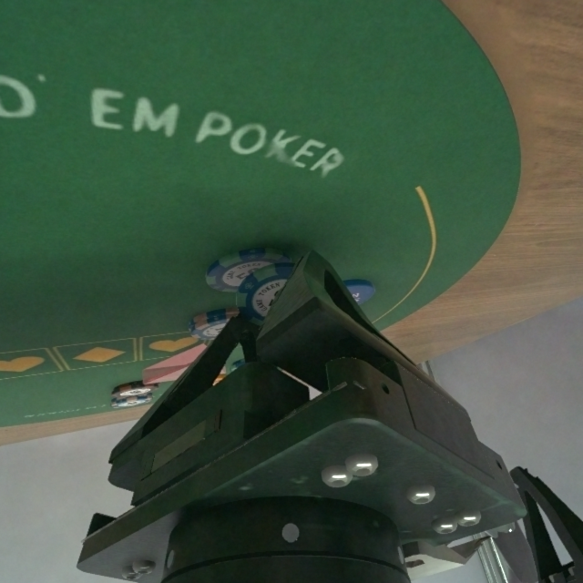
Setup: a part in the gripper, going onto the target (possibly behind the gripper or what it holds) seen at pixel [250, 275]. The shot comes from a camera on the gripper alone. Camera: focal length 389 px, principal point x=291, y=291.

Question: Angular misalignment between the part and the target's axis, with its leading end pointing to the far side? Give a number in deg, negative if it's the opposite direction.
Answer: 22

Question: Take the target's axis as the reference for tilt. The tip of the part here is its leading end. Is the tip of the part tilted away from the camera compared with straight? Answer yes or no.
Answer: yes

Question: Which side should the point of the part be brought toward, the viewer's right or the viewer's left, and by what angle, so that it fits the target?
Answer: The viewer's left, 3°

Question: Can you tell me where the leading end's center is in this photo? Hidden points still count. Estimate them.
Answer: x=280, y=294

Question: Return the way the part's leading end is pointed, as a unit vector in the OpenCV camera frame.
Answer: [-0.15, -0.72, 0.68]

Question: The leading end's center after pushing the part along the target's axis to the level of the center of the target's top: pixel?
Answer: x=274, y=269
